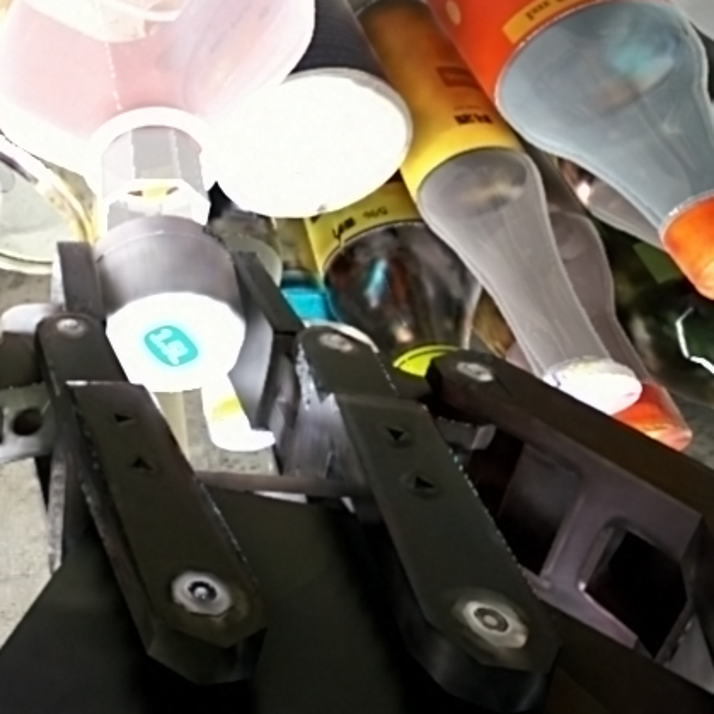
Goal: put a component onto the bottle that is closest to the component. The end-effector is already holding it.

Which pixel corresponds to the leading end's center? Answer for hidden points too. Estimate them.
(157, 269)

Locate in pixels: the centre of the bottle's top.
(152, 218)

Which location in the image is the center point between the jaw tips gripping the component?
(148, 286)

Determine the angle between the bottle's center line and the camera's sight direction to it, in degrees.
45

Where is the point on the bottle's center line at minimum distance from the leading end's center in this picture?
(157, 263)

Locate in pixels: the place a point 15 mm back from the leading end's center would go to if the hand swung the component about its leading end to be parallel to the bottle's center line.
(162, 324)

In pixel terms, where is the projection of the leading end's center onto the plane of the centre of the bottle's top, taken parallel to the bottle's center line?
(152, 224)

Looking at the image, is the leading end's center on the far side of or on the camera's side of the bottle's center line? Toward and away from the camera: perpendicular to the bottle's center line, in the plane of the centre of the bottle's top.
far side

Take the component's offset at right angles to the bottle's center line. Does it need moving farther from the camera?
No.

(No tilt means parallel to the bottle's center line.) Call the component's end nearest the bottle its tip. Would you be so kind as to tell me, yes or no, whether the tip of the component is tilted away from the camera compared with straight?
Yes
